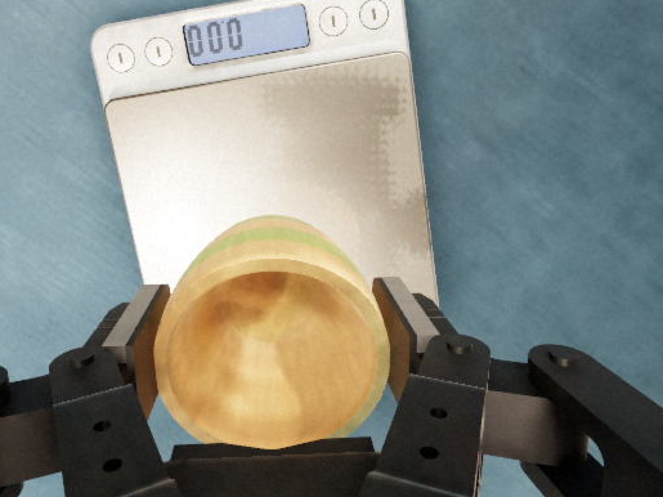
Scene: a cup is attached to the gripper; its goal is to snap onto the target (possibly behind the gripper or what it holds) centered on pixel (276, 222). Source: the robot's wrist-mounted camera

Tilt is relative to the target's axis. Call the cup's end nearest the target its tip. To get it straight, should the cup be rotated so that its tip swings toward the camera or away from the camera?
Away from the camera
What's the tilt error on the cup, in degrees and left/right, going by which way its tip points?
7° left
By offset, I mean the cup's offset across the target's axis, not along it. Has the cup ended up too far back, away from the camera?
Yes
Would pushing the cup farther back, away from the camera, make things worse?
Yes
